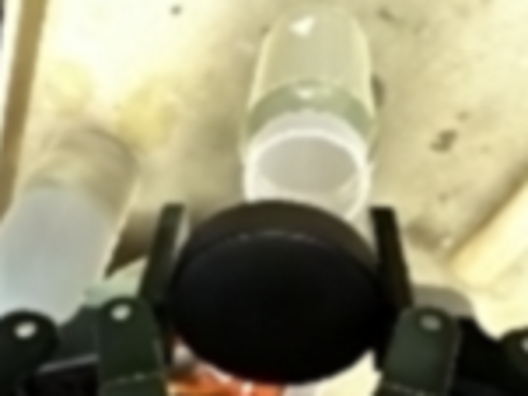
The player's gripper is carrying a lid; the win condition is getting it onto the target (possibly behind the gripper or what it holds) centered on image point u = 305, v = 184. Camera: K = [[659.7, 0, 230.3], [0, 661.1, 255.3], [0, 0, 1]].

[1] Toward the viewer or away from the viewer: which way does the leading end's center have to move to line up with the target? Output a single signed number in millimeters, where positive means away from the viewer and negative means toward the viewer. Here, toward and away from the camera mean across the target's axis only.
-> 10.5
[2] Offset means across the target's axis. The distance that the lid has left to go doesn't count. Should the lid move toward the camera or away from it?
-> away
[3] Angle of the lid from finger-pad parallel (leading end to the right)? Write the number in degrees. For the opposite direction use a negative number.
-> 1
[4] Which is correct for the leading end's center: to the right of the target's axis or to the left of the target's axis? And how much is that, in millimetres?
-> 5.6 mm left
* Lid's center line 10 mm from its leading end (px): (274, 313)
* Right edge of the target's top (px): (369, 189)
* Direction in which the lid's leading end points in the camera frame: [0.11, -0.63, 0.77]
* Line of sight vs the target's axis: 33°
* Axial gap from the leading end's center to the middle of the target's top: 60.4 mm
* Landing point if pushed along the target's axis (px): (290, 154)
